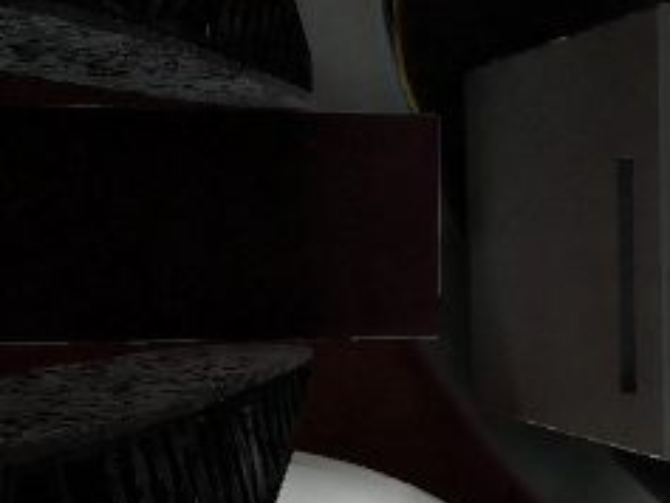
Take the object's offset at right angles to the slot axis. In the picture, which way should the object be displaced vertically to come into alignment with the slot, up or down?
Down
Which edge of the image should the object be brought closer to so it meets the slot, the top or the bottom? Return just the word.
bottom
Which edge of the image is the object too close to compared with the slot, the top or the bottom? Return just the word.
top
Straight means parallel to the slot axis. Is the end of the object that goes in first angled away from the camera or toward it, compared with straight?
toward
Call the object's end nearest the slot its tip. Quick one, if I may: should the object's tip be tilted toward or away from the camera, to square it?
Away
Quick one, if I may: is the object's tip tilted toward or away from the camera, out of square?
Toward
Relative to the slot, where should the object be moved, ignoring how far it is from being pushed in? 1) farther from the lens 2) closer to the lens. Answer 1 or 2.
2
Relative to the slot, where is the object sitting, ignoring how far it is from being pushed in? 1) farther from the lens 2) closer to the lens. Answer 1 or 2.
1
